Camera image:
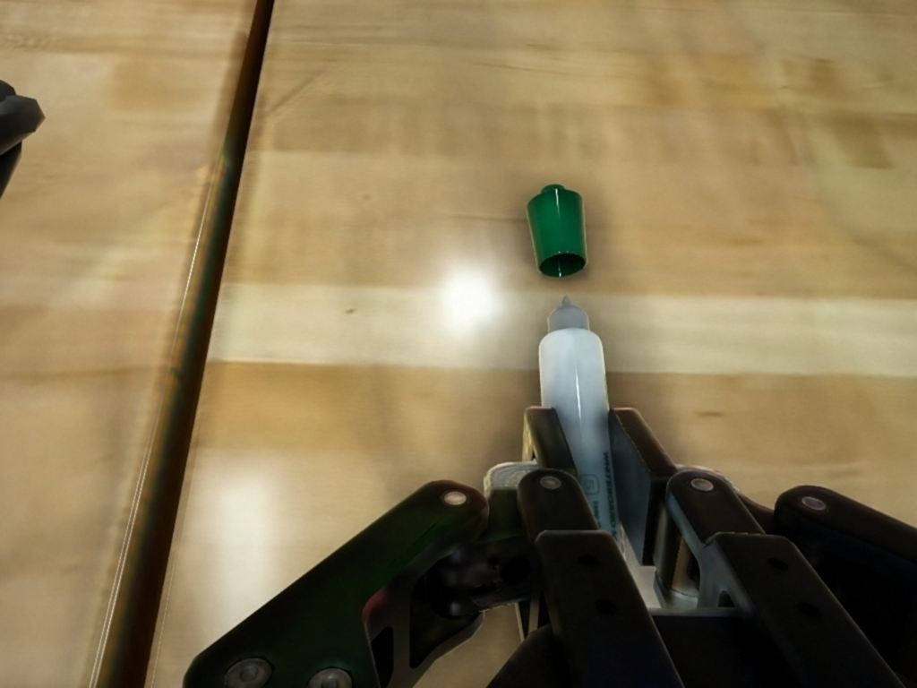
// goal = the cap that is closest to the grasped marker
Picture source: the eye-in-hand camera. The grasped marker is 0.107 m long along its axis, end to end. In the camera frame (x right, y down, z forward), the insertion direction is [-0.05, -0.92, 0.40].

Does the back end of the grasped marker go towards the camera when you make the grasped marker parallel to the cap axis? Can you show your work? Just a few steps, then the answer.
If it were straight, the grasped marker would be seen about 63° from end-on
It's seen about 57° from end-on
Its back end leans 63 - 57 = 6° towards the camera, so its leading end points away from the camera
Answer: No
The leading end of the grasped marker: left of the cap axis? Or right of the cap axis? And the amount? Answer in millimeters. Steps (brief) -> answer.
Leading end at (565, 296), cap at (562, 265)
Gap along the axis ≈ 12.0 mm
Pushed straight in, it lands at (561, 261)
Its miss has a component of 0.4 px left
Scale that way ≈ 3.34 px/mm
Offset = 0.4 / 3.34 = 0.1 mm
Answer: 0.1 mm left
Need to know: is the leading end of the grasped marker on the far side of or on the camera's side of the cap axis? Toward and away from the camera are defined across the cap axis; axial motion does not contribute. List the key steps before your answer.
Leading end at (565, 296), cap at (562, 265)
Gap along the axis ≈ 12.0 mm
Pushed straight in, it lands at (561, 261)
Its miss has a component of 3.7 px towards the camera
Scale that way ≈ 1.65 px/mm
Offset = 3.7 / 1.65 = 2.2 mm
Answer: Camera's side
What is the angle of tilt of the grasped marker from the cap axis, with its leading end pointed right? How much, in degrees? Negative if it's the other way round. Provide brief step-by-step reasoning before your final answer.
Leading end at (565, 296)
50 mm back along its center line: (579, 460)
If it were straight, that would be at (587, 465)
The difference has a component of 7.6 px left
At about 3.9 px/mm, that's 7.6 / 3.9 = 1.9 mm
Its back end leans asin(1.9 / 50) = 2° that way, so its leading end points right
Answer: 2
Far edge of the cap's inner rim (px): (563, 275)
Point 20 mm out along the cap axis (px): (569, 324)
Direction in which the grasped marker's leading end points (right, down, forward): [0.01, -0.88, 0.48]
